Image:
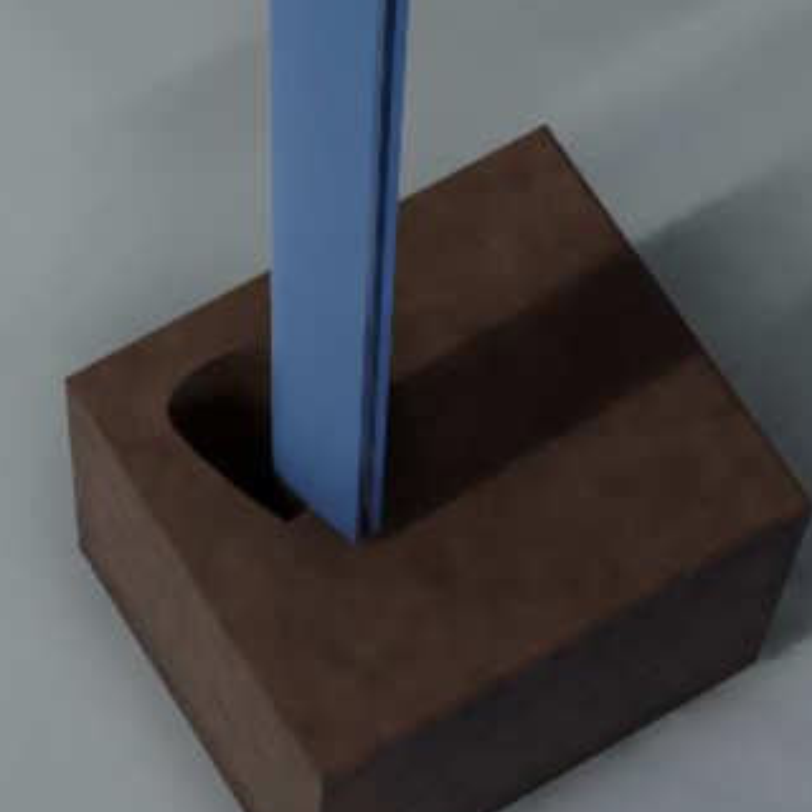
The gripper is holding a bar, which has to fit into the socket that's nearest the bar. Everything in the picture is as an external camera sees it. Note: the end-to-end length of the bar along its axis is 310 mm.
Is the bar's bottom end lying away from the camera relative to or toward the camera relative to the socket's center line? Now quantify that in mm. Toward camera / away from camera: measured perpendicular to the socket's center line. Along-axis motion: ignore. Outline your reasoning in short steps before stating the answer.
Lower end at [331, 482], socket at [256, 435]
Gap along the axis ≈ 2.6 mm
Pushed straight in, it lands at [330, 493]
Its miss has a component of 54.2 px toward the camera
Scale that way ≈ 9.82 px/mm
Offset = 54.2 / 9.82 = 5.5 mm
=> toward, 5.5 mm

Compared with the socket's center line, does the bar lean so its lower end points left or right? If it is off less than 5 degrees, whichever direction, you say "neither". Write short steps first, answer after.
Lower end at [331, 482]
50 mm back along its center line: [337, 229]
If it were straight, that would be at [349, 235]
The difference has a component of 11.9 px left
At about 12.47 px/mm, that's 11.9 / 12.47 = 1.0 mm
Its top leans asin(1.0 / 50) = 1° that way, so its lower end points right
=> neither
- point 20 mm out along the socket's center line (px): [259, 343]
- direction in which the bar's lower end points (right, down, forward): [-0.02, 0.41, 0.91]
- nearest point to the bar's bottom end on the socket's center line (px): [257, 424]
